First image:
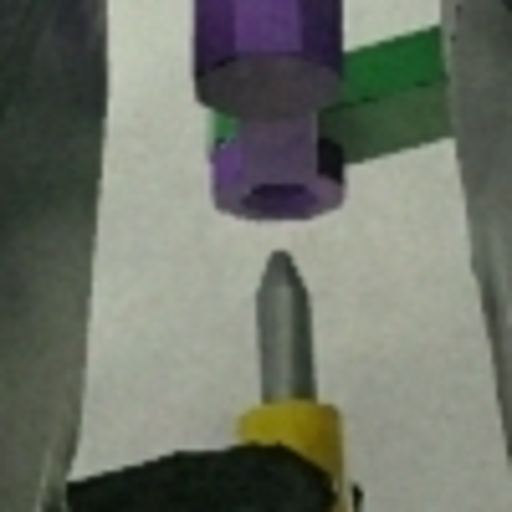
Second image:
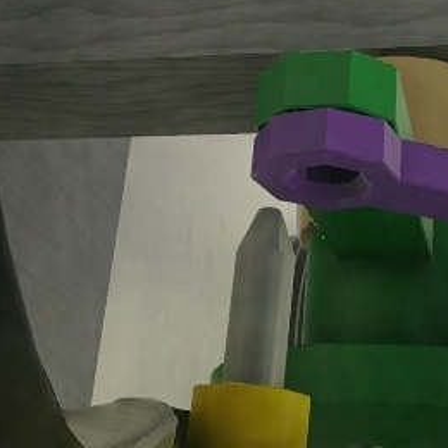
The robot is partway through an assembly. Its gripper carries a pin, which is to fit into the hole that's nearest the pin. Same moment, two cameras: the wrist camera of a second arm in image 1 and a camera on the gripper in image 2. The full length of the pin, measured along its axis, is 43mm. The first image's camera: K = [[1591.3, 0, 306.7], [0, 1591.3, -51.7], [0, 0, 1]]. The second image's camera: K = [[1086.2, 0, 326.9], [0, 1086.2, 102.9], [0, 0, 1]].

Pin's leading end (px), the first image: [280, 252]
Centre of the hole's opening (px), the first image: [279, 198]
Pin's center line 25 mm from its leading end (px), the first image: [291, 437]
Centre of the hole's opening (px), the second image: [327, 182]
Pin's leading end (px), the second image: [270, 209]
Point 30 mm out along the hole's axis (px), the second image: [311, 428]
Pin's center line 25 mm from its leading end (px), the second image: [248, 421]
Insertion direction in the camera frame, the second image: [0.06, -0.90, 0.44]
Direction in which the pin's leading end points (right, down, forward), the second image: [0.08, -0.91, 0.42]
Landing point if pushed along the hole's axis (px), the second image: [273, 171]
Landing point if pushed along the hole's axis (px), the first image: [278, 217]
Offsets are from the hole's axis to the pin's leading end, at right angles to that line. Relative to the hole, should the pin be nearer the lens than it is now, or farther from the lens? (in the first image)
Nearer
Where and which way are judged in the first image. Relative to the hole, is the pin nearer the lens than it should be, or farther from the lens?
Farther
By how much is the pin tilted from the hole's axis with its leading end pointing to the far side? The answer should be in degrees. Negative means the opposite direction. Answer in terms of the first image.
-0.3
